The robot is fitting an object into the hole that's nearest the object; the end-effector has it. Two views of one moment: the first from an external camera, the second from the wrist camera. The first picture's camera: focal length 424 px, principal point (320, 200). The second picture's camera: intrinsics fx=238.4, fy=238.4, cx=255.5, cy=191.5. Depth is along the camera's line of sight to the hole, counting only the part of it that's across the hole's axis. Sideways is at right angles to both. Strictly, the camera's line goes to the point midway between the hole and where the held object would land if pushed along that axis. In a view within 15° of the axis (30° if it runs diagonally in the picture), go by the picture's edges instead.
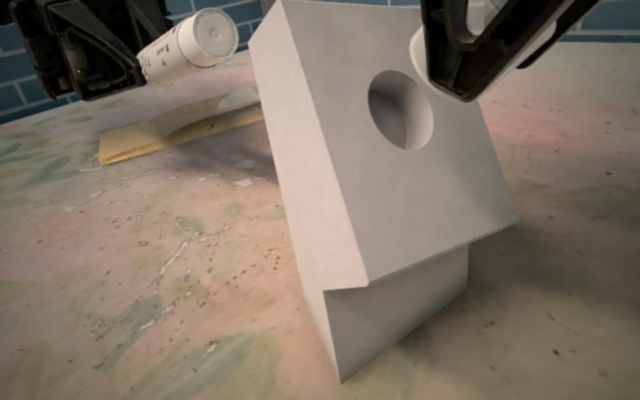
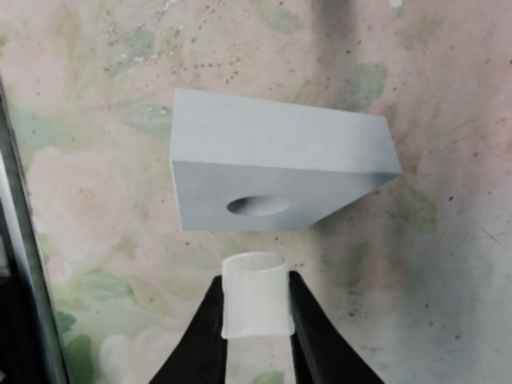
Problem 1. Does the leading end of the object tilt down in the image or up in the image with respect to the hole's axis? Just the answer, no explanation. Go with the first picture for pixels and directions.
Down

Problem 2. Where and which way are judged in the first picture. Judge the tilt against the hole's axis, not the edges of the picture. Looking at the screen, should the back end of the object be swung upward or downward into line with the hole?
downward

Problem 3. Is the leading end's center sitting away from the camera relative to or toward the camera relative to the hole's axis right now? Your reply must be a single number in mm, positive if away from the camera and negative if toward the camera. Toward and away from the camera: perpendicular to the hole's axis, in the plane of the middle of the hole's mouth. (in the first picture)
-2.6

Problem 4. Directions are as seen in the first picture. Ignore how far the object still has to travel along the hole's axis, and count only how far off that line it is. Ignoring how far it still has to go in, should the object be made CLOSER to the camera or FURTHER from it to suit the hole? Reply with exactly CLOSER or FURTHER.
FURTHER
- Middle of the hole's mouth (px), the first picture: (402, 109)
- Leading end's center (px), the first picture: (447, 66)
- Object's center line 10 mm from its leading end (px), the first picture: (471, 41)
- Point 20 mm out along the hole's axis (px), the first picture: (447, 82)
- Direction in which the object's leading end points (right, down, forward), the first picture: [-0.39, 0.39, 0.83]
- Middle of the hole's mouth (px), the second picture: (258, 206)
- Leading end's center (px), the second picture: (254, 262)
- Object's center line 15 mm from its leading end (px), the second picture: (256, 303)
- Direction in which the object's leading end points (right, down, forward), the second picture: [-0.05, -0.84, 0.55]
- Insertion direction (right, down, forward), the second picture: [-0.06, -0.93, 0.37]
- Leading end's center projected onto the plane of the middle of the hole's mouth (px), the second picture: (251, 204)
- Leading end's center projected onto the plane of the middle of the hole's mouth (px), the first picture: (391, 102)

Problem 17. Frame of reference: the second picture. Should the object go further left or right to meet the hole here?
right

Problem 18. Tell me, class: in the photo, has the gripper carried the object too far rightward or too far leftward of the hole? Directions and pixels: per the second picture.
It has carried it too far leftward.

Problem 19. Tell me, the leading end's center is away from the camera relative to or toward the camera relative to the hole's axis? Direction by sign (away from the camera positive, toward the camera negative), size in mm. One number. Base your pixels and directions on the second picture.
-3.7

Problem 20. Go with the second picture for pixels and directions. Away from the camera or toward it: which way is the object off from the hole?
toward
